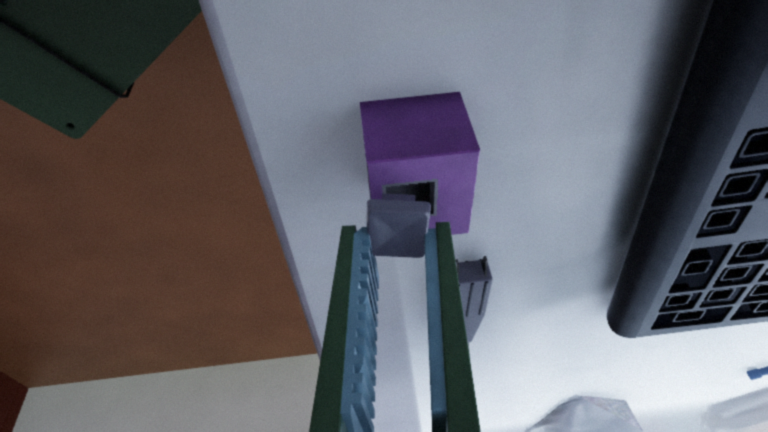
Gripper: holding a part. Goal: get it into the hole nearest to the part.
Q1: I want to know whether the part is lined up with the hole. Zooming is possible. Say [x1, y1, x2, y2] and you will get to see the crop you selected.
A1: [290, 130, 430, 270]
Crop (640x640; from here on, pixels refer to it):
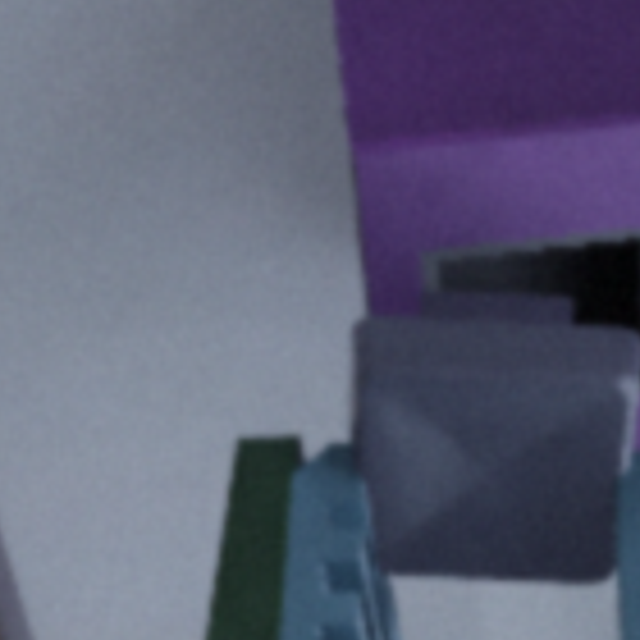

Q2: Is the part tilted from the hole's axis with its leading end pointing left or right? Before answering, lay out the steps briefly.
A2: Leading end at (492, 351)
10 mm back along its center line: (490, 467)
If it were straight, that would be at (514, 483)
The difference has a component of 20.8 px left
At about 17.93 px/mm, that's 20.8 / 17.93 = 1.2 mm
Its back end leans asin(1.2 / 10) = 7° that way, so its leading end points right
=> Right

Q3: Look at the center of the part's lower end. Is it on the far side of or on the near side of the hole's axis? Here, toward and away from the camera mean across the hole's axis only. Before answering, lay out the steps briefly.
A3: Leading end at (492, 351), hole at (551, 324)
Gap along the axis ≈ 5.5 mm
Pushed straight in, it lands at (481, 284)
Its miss has a component of 52.0 px to the near side
Scale that way ≈ 11.0 px/mm
Offset = 52.0 / 11.0 = 4.7 mm
=> Near side

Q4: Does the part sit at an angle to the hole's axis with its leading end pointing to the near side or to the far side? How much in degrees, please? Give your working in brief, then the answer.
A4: If it were straight, the part would be seen about 49° from end-on
It's seen about 40° from end-on
Its back end leans 49 - 40 = 9° to the near side, so its leading end points to the far side
=> Far side, 9 degrees
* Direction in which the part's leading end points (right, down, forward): [0.04, -0.66, 0.75]
